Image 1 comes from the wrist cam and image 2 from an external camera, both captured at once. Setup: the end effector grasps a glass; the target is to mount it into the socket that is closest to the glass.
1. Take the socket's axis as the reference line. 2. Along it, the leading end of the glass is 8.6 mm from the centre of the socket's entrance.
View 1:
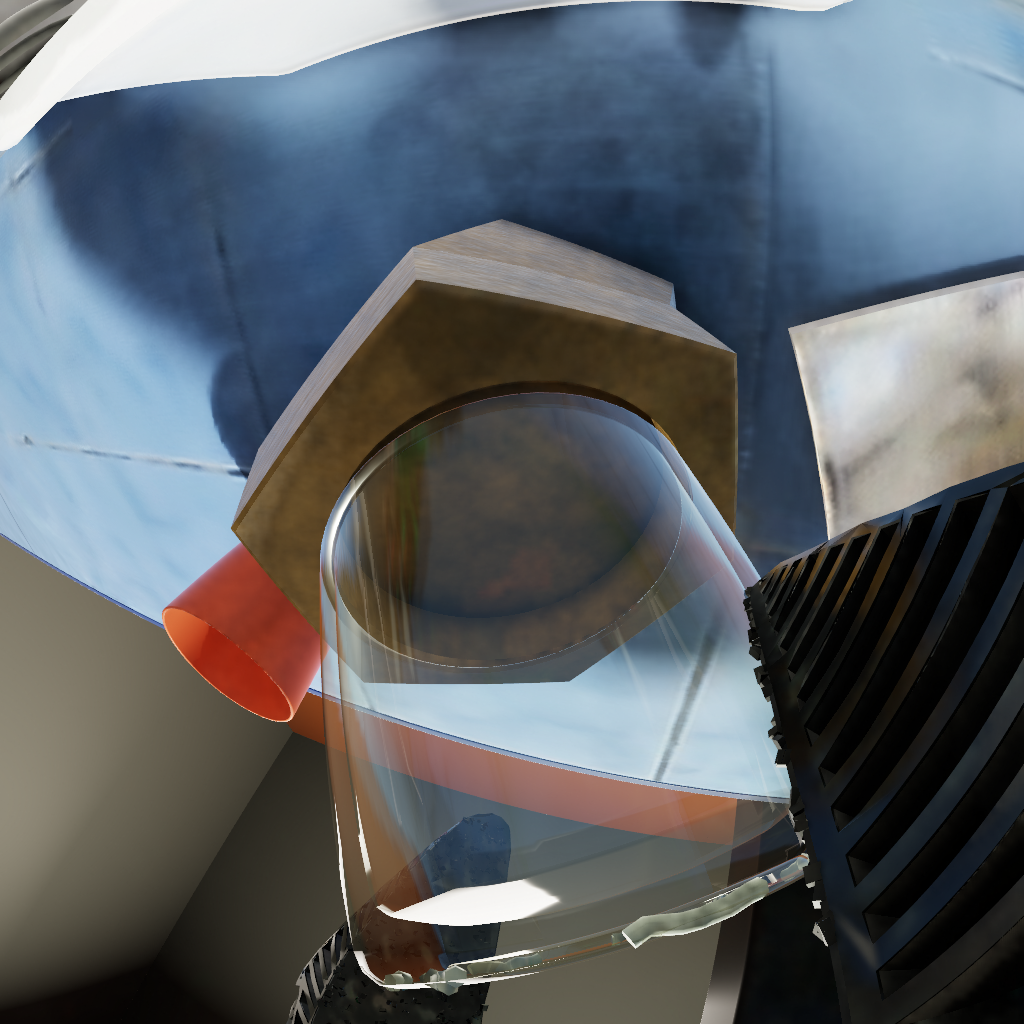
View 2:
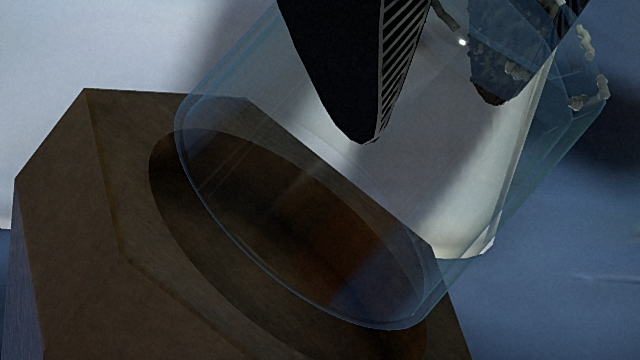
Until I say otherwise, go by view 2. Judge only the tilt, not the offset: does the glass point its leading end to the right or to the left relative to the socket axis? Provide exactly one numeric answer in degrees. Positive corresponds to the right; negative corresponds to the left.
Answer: -2
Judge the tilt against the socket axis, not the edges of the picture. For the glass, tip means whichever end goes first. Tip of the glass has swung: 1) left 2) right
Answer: 1
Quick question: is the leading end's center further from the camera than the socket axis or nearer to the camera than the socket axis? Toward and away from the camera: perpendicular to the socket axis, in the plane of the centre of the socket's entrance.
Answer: further
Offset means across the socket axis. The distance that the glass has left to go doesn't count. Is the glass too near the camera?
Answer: No
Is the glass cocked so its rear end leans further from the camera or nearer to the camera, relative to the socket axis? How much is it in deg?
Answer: nearer, 1 degree
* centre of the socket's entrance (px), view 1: (519, 551)
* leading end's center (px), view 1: (516, 565)
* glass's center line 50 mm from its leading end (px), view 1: (595, 816)
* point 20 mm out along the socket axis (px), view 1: (540, 624)
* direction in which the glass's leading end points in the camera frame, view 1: [-0.21, -0.64, 0.74]
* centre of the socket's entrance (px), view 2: (290, 249)
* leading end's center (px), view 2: (305, 207)
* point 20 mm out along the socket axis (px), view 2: (342, 188)
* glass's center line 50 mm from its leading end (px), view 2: (442, 55)
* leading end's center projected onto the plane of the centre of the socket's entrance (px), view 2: (283, 233)
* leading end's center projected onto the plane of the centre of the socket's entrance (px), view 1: (508, 535)
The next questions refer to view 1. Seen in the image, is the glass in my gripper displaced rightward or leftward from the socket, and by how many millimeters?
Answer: Leftward, 1.2 mm
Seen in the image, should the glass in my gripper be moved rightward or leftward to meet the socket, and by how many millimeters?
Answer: Rightward, 1.2 mm
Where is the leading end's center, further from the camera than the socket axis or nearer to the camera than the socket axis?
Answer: nearer
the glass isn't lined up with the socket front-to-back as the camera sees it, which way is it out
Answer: forward, toward the camera
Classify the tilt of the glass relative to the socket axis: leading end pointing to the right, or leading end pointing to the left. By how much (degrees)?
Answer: left, 1 degree
